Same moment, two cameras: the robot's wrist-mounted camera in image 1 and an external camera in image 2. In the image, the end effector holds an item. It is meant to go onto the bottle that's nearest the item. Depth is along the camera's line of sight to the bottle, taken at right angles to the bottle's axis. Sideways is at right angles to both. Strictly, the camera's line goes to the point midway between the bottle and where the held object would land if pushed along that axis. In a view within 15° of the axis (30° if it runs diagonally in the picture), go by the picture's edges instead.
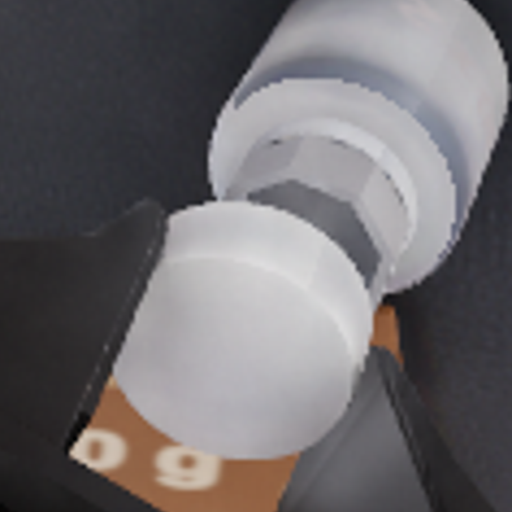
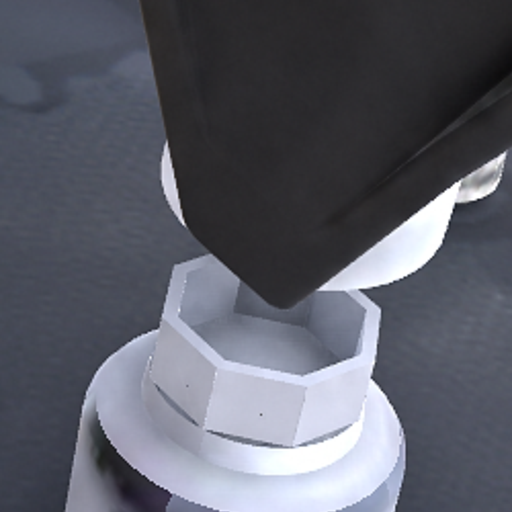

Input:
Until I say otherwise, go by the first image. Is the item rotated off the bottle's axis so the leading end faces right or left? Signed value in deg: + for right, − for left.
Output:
-6
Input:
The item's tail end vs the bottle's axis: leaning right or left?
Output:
Right
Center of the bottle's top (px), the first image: (300, 251)
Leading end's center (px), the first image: (250, 300)
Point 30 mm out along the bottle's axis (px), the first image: (211, 416)
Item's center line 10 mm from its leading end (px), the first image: (229, 358)
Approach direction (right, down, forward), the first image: [0.35, -0.57, 0.74]
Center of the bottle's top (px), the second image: (274, 312)
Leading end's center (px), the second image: (302, 203)
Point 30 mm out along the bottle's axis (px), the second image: (336, 48)
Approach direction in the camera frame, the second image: [-0.25, 0.80, 0.54]
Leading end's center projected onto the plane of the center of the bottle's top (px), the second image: (279, 300)
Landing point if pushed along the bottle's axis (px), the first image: (283, 241)
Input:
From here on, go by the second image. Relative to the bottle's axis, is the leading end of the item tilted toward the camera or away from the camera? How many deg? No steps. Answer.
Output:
Away, 6°
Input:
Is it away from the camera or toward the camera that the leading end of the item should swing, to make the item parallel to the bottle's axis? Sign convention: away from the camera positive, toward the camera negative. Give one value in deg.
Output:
-6
